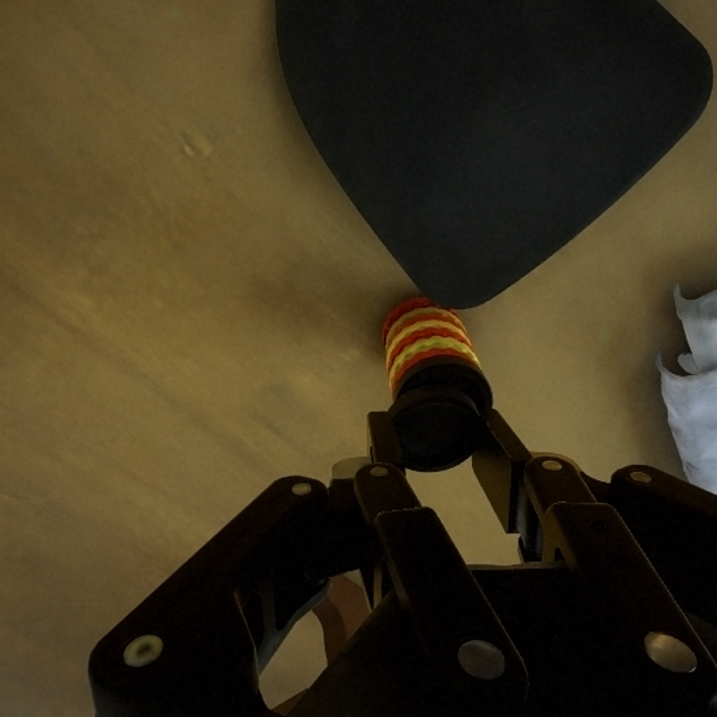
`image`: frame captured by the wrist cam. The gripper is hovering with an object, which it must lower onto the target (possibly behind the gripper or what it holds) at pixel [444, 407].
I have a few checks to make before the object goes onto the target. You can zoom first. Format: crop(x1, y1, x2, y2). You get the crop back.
crop(300, 340, 500, 540)
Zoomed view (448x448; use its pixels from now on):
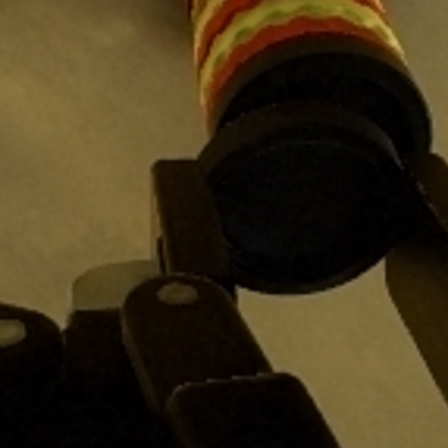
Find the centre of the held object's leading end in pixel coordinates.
(292, 186)
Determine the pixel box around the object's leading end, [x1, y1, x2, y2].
[187, 99, 399, 266]
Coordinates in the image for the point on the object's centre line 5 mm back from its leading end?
(299, 209)
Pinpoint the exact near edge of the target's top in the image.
(296, 57)
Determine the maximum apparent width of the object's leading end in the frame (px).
214 px
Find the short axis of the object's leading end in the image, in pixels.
164 px
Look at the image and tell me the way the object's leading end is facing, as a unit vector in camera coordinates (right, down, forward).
[-0.06, -0.53, 0.85]
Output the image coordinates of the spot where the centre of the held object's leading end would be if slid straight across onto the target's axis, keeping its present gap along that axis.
(325, 158)
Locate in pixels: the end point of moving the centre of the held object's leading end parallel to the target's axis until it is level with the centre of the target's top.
(290, 178)
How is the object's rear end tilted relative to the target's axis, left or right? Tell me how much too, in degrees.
0°
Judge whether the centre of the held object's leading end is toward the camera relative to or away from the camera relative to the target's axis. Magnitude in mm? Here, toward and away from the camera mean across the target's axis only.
away, 3.3 mm
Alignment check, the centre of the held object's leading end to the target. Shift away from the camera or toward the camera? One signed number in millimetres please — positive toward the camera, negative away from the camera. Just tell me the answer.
+3.3
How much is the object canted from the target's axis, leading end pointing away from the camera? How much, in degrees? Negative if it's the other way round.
-3
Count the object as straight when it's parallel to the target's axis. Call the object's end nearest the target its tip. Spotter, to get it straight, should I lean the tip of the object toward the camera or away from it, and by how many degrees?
Away from the camera, 3°
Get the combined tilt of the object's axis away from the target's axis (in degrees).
3°
